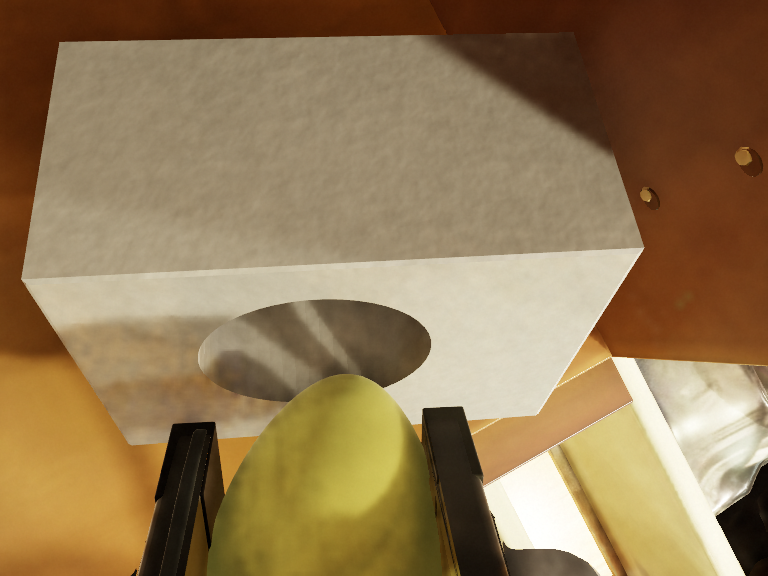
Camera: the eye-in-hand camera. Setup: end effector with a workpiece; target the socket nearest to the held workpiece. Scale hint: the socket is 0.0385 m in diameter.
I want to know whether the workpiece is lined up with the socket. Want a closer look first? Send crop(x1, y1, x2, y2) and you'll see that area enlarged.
crop(40, 116, 500, 576)
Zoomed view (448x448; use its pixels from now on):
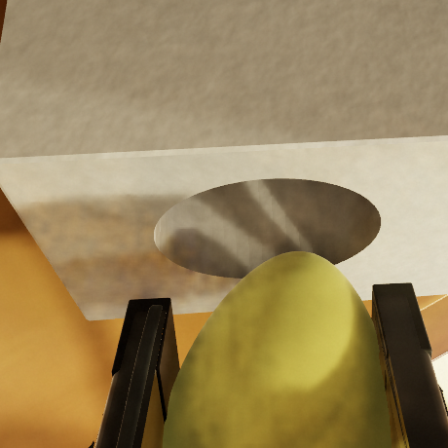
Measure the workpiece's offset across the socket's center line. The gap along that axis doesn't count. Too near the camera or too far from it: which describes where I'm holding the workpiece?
Too far from it.
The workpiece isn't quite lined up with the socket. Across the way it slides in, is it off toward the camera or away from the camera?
away
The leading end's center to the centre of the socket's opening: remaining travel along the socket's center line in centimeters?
0.05 cm
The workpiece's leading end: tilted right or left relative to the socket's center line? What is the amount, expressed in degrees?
11.1 deg right
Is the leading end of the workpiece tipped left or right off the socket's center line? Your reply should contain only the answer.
Right
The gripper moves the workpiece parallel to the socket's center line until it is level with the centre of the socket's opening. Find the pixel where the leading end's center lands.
(303, 253)
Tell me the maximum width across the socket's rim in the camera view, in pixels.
227
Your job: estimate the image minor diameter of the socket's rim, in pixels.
99
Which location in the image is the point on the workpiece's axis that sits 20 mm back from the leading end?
(290, 363)
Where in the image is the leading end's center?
(304, 256)
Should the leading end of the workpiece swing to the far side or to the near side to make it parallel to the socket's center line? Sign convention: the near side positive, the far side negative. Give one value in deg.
3.5
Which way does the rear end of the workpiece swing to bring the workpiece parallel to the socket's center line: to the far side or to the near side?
Far side
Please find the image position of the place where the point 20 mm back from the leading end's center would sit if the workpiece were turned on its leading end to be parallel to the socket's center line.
(313, 365)
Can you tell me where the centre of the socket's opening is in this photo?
(269, 235)
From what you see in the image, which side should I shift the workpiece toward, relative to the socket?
The left
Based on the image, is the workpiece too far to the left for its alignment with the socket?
No
